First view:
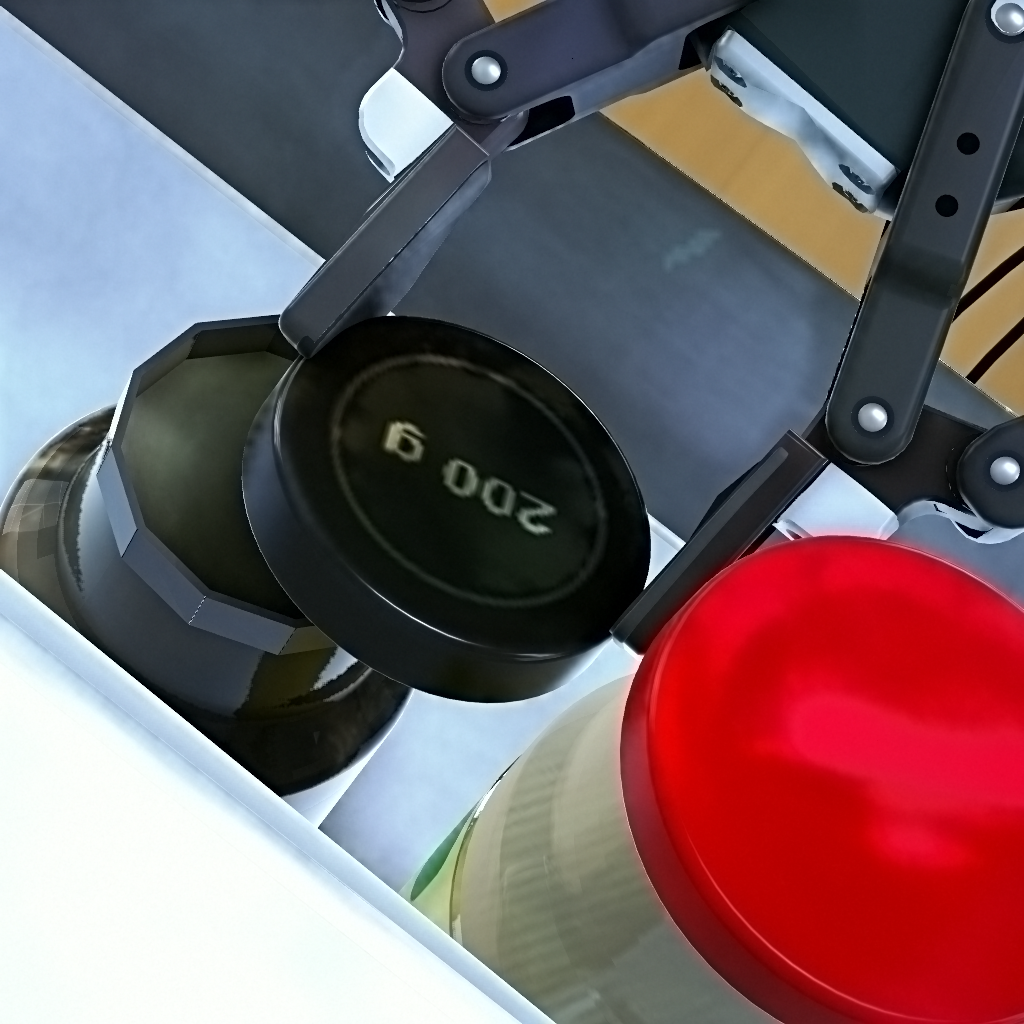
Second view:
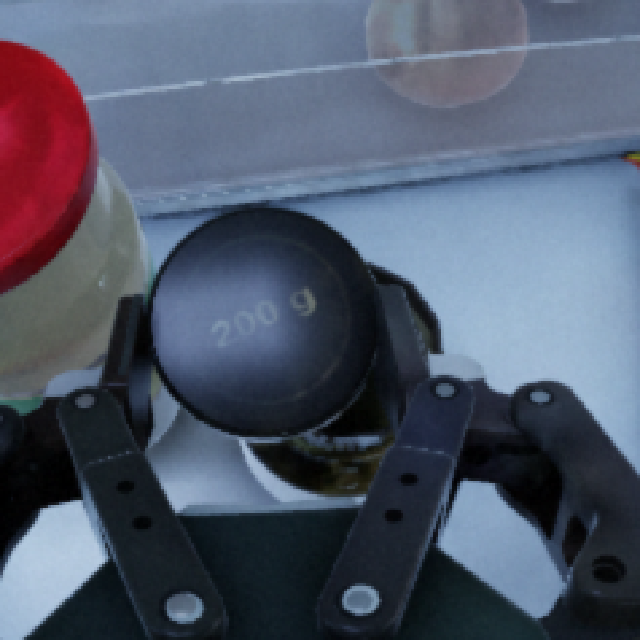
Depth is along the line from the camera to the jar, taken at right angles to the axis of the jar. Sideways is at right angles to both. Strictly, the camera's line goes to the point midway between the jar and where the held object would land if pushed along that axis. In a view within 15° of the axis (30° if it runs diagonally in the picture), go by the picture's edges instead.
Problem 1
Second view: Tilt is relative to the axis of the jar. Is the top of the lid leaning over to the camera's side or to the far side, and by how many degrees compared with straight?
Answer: To the camera's side, 10 degrees.
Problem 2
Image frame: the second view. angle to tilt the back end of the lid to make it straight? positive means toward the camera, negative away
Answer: -10°
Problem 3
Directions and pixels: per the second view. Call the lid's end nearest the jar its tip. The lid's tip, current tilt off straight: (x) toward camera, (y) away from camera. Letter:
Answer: y
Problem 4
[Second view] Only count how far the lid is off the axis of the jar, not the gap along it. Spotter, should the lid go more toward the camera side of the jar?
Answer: No
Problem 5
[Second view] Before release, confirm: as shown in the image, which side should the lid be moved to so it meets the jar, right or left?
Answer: Right
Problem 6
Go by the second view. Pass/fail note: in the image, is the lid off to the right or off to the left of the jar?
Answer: Off to the left
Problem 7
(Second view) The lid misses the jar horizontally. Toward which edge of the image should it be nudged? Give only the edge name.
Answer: right
